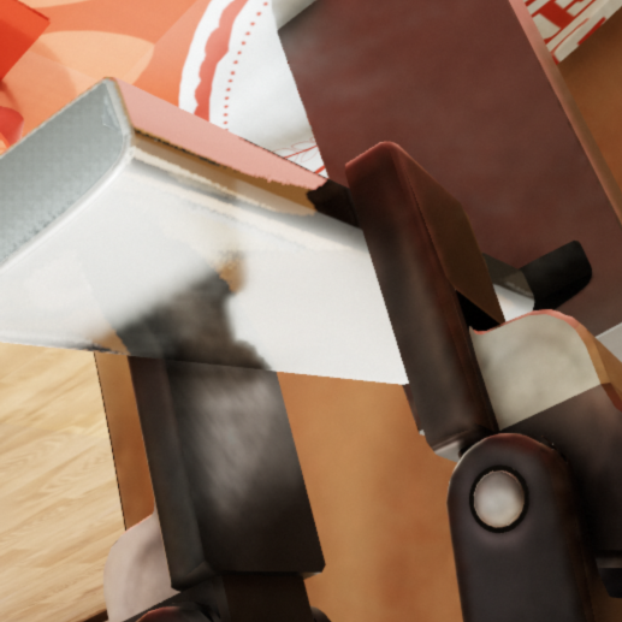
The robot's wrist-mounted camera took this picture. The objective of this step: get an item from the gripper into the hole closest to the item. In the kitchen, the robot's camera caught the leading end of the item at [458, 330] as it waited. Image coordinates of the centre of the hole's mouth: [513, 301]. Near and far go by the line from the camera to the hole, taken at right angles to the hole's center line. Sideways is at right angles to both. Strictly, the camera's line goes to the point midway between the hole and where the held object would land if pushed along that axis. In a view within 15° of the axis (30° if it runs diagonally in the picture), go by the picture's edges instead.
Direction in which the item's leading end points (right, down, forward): [0.42, 0.10, 0.90]
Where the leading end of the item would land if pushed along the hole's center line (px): [482, 342]
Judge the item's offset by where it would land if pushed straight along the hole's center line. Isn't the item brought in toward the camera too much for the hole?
No
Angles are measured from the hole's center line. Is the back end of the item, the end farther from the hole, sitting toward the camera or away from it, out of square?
Toward the camera
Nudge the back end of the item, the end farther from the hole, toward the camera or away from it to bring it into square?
Away from it
